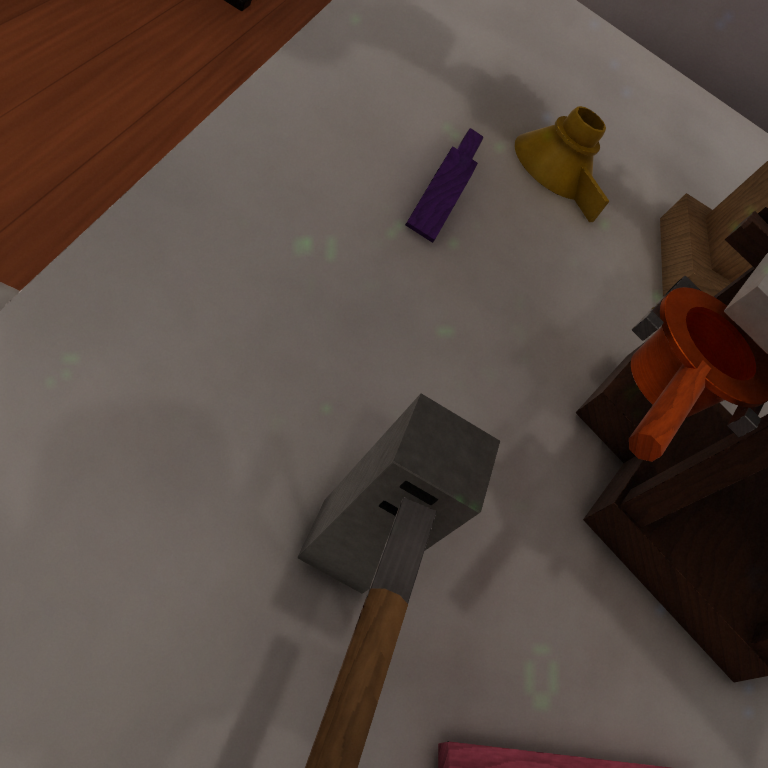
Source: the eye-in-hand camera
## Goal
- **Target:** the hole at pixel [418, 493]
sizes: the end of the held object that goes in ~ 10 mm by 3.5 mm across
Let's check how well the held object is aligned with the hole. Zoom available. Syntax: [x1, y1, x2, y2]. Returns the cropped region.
[300, 470, 500, 670]
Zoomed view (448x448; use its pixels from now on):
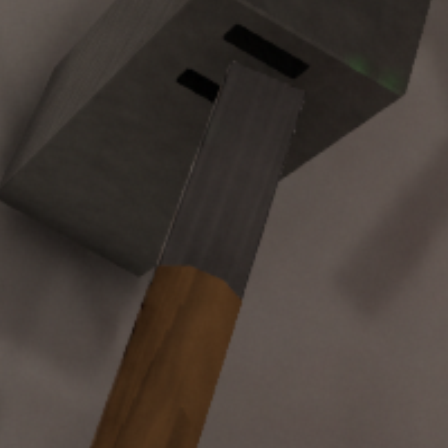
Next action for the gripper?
Roll the held object 12.4° clockwise, as seen from its tail end. Shift the held object 1 mm to the left and 6 mm further from the camera. Then guide it straight in.
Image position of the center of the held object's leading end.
(265, 81)
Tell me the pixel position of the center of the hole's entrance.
(265, 51)
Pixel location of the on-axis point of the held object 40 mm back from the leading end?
(161, 392)
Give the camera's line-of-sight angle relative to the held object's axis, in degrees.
58.2°
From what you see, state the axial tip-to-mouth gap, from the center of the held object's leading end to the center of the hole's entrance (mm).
8 mm
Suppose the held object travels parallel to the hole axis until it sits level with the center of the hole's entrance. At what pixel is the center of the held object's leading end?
(283, 31)
